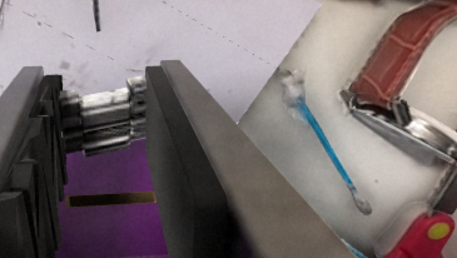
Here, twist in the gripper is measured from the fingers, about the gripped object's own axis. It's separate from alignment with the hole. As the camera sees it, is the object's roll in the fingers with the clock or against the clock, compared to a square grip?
against the clock

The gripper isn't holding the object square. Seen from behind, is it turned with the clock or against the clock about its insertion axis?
It's turned against the clock.

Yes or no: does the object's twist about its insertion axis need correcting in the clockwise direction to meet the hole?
Yes

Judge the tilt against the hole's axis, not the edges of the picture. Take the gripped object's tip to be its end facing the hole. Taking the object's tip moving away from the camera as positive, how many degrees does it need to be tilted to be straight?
-14°

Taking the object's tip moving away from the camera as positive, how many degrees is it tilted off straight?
14°

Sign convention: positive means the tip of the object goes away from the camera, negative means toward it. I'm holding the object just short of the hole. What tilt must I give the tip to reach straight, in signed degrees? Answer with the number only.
-14
